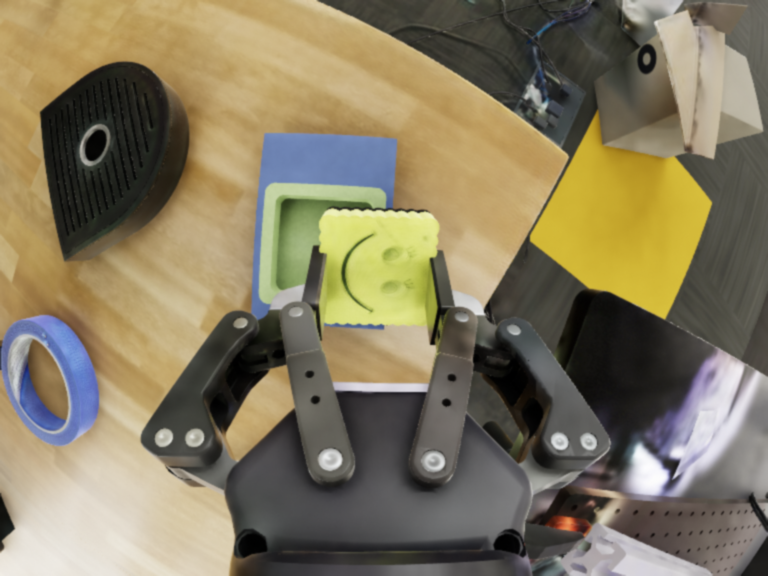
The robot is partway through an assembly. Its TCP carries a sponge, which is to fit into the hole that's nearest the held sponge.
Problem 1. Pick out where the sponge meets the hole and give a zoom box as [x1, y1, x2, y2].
[190, 70, 550, 430]
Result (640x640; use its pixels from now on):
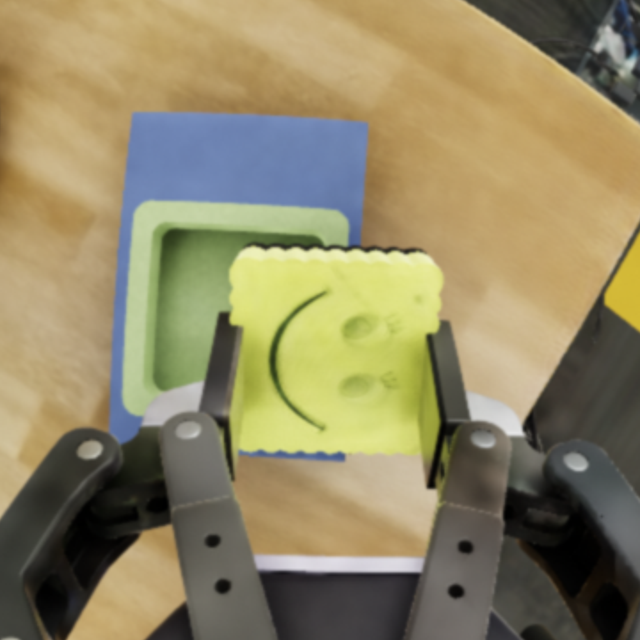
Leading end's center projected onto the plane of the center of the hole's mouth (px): (330, 335)
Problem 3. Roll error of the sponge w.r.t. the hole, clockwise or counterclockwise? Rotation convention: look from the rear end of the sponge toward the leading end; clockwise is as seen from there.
Counterclockwise
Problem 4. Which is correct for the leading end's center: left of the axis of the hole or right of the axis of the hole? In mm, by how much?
Right, 28.5 mm
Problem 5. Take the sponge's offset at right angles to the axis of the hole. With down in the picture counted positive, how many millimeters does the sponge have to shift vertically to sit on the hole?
-6.6 mm
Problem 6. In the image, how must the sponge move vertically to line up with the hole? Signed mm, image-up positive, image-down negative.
+6.6 mm
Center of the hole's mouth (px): (232, 312)
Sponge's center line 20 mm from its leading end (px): (333, 360)
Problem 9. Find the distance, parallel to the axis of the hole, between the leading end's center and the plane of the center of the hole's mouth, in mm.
Unclear when looking along the axis: about 1 to 21 mm. A side view would settle it.
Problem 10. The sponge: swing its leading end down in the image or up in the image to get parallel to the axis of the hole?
Down
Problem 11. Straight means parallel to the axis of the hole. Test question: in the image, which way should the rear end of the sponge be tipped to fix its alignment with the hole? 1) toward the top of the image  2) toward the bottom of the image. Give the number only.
1
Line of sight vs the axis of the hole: 6.7 deg
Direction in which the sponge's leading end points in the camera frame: [-0.03, -0.37, 0.93]
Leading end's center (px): (332, 335)
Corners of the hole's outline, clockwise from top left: (153, 221), (327, 230), (315, 406), (142, 395)
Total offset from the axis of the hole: 29.3 mm
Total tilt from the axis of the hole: 16.6 deg
